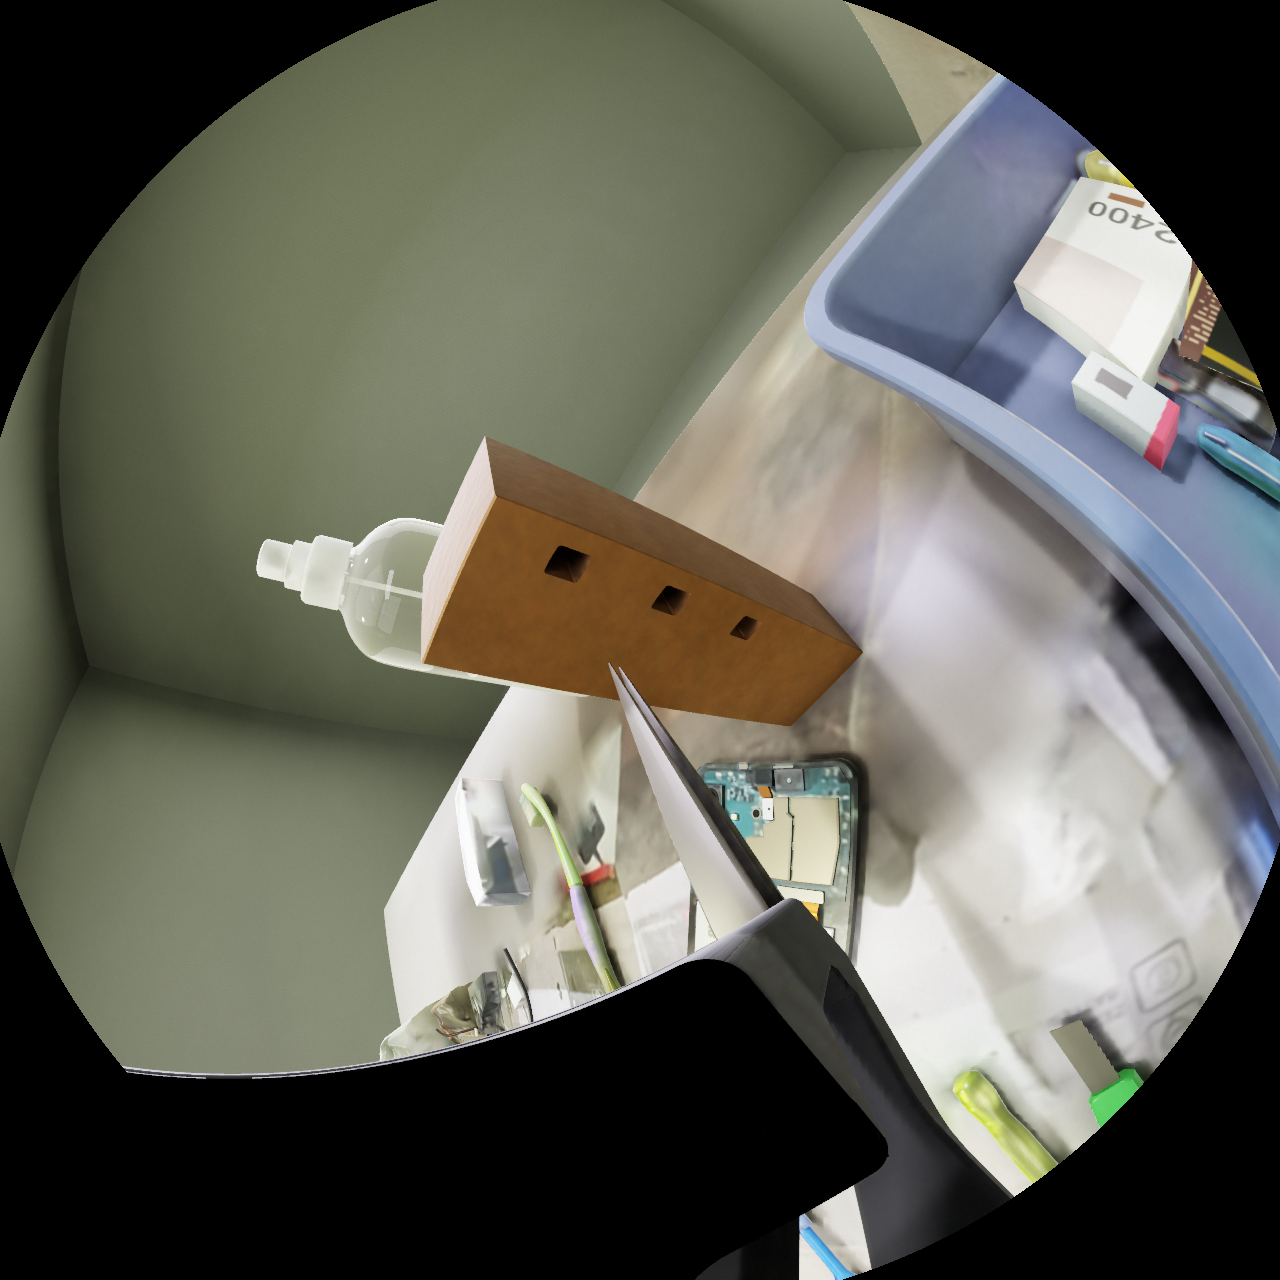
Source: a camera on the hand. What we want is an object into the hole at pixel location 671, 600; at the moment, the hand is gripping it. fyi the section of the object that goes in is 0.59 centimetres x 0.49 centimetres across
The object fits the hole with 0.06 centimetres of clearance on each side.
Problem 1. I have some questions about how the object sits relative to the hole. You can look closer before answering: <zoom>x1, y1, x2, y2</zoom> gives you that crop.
<zoom>470, 540, 750, 820</zoom>
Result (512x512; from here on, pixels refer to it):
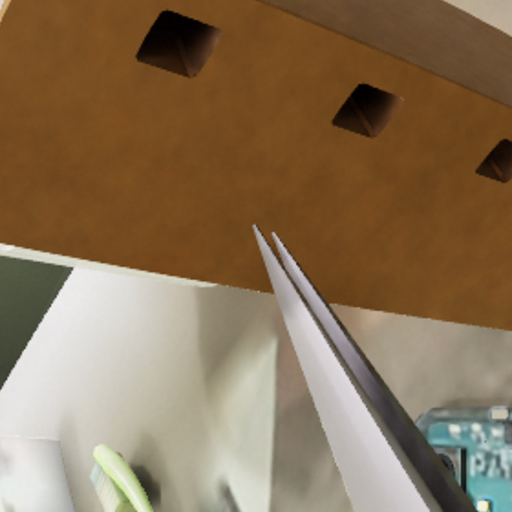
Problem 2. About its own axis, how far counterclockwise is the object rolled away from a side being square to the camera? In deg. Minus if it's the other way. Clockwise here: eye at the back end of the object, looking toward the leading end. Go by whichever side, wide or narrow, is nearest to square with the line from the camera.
30
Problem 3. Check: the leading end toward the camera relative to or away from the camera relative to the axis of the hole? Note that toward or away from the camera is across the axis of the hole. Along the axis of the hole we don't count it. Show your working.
Leading end at (264, 229), hole at (368, 111)
Gap along the axis ≈ 5.0 mm
Pushed straight in, it lands at (251, 199)
Its miss has a component of 24.5 px away from the camera
Scale that way ≈ 6.08 px/mm
Offset = 24.5 / 6.08 = 4.0 mm
Answer: away
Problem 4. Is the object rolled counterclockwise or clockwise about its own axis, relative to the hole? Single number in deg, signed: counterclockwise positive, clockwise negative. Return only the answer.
-10
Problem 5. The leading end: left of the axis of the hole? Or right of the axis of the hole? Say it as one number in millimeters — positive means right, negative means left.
-16.4
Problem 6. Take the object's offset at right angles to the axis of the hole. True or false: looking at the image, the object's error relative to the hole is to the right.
False
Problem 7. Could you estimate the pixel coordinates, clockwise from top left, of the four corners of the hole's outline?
(359, 81), (406, 99), (375, 139), (328, 123)
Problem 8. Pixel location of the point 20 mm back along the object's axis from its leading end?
(335, 365)
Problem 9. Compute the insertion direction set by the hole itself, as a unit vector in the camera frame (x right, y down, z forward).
[-0.33, -0.66, 0.67]
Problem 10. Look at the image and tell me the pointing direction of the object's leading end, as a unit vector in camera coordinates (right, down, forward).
[-0.38, -0.63, 0.68]
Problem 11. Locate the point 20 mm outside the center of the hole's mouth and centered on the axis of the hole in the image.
(445, 237)
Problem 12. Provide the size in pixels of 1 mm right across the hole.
8.9
